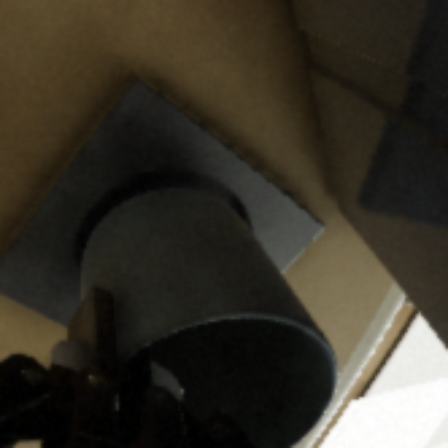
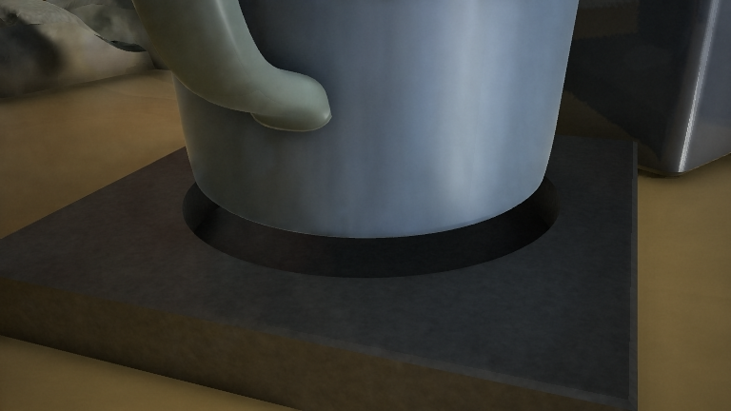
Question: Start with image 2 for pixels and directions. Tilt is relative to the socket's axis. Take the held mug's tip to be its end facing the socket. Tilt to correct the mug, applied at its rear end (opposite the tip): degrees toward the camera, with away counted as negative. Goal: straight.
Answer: -3°
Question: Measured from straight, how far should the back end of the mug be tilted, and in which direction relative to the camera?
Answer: 3°, away from the camera
